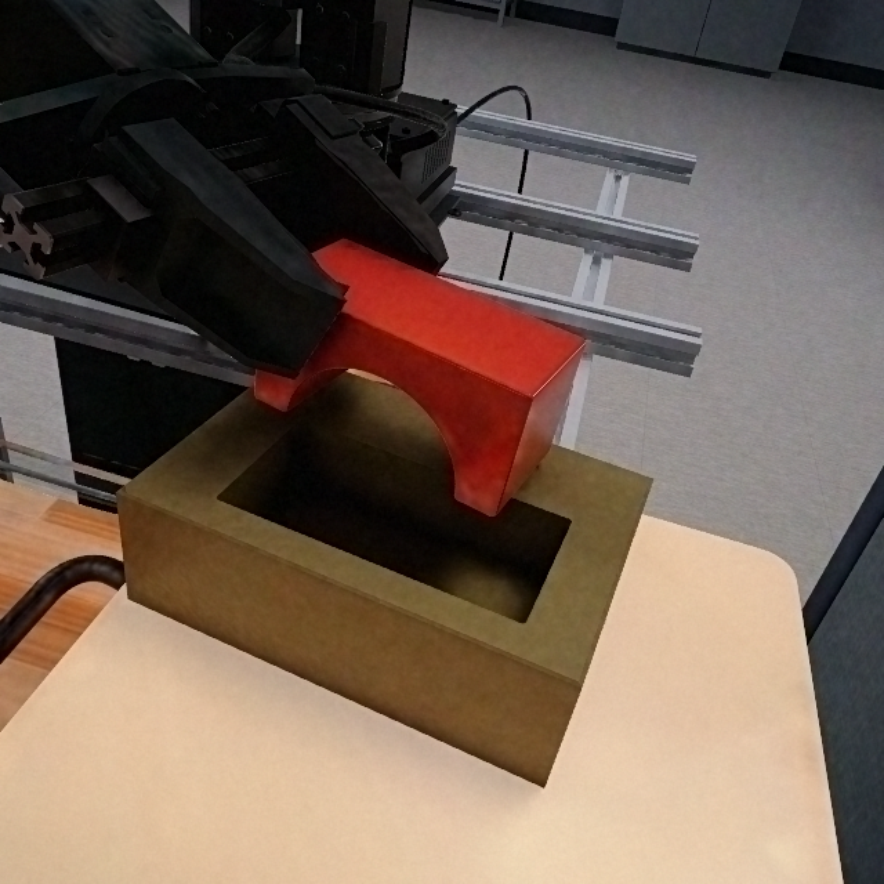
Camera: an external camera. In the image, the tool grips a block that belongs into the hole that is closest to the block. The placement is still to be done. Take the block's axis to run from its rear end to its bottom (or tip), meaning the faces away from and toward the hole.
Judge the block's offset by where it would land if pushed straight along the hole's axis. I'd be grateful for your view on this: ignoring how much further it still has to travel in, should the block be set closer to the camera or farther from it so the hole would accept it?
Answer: closer
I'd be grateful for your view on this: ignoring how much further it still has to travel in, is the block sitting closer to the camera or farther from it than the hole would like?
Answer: farther
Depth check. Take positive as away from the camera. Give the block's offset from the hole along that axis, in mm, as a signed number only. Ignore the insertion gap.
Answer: +23.7
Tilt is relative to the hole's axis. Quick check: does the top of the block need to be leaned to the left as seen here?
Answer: Yes.
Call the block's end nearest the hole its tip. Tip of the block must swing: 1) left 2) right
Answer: 2
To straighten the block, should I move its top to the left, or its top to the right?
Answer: Top to the left
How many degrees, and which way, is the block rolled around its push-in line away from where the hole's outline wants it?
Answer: 6° clockwise.
